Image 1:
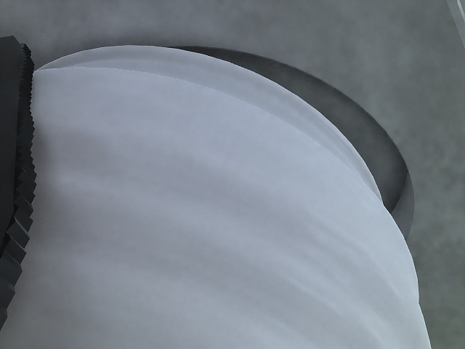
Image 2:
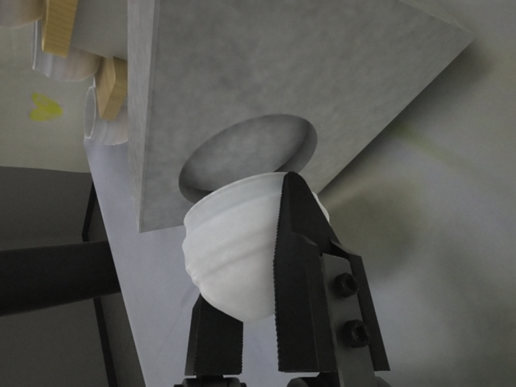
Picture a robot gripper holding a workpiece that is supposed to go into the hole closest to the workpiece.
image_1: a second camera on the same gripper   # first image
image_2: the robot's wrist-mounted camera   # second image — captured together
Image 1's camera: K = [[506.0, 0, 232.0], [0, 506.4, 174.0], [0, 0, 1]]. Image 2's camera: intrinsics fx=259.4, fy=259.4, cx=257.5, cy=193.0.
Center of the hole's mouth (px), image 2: (251, 169)
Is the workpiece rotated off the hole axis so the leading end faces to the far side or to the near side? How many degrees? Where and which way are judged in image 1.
Far side, 2 deg
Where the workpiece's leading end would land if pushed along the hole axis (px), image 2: (235, 183)
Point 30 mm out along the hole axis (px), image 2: (278, 230)
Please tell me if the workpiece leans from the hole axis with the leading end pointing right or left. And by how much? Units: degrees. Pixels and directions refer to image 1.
Right, 3 deg
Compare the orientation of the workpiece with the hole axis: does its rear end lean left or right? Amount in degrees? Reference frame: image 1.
Left, 3 deg
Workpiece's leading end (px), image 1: (182, 221)
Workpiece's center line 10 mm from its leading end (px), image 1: (159, 280)
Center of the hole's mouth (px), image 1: (214, 213)
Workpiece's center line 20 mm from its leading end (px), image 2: (260, 246)
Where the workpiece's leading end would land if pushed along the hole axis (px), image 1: (198, 165)
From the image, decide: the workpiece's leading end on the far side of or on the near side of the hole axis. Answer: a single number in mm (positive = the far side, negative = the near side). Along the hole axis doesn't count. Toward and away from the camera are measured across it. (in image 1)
-10.2
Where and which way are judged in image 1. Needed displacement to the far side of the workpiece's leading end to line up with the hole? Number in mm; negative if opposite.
10.2
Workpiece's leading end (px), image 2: (244, 204)
